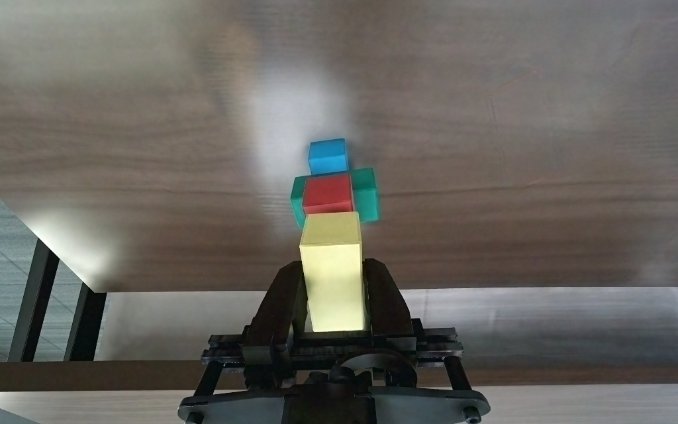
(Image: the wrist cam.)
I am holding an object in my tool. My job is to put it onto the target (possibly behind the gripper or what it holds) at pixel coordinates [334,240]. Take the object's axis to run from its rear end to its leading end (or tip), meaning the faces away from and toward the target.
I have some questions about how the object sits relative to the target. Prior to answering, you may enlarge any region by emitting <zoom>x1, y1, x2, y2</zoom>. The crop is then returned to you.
<zoom>250, 160, 400, 310</zoom>
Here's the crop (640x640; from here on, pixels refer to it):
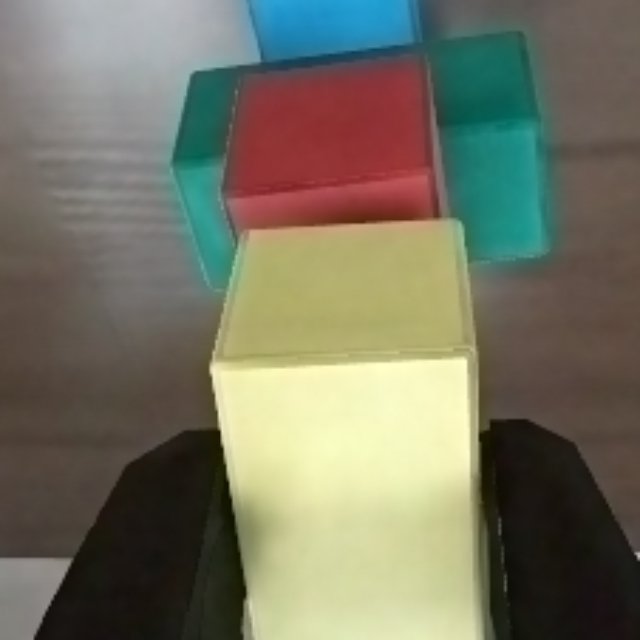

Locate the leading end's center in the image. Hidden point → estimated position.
x=365, y=412

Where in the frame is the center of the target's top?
x=360, y=342

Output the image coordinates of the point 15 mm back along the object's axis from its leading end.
x=364, y=488

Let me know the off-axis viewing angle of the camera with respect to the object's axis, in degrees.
39

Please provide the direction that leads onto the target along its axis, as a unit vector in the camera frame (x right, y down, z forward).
[0.00, -0.64, 0.77]

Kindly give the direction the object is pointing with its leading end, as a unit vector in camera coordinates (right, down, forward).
[-0.01, -0.50, 0.87]

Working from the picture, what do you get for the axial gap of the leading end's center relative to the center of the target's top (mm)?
13.5

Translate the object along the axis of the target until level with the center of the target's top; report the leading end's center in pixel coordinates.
x=365, y=342

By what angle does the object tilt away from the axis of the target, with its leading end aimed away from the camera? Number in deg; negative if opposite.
10

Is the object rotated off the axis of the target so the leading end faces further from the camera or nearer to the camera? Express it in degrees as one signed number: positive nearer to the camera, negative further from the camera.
-10

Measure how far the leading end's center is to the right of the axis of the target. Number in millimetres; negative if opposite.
0.7

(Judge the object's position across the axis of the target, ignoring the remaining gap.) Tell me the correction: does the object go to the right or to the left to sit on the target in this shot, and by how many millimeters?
To the left, 0.7 millimeters

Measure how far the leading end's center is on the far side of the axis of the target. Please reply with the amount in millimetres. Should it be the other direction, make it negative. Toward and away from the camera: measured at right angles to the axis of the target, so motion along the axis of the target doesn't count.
0.0

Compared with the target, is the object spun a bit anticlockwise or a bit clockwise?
clockwise
